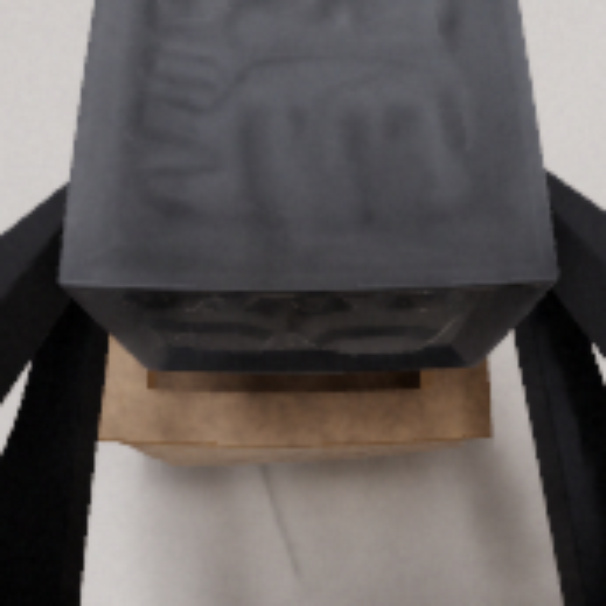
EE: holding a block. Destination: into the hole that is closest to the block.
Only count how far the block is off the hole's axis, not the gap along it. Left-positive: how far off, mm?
-3 mm
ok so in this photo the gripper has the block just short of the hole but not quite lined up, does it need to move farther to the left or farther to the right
farther to the left
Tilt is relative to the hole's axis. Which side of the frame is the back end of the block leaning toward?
Left
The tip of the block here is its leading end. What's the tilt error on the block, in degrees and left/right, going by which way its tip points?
4° right
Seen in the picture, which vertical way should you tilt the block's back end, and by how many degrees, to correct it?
Down, 8°
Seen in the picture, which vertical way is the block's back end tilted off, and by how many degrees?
Up, 8°
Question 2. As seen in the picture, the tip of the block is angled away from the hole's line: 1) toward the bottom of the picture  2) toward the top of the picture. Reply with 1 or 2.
1
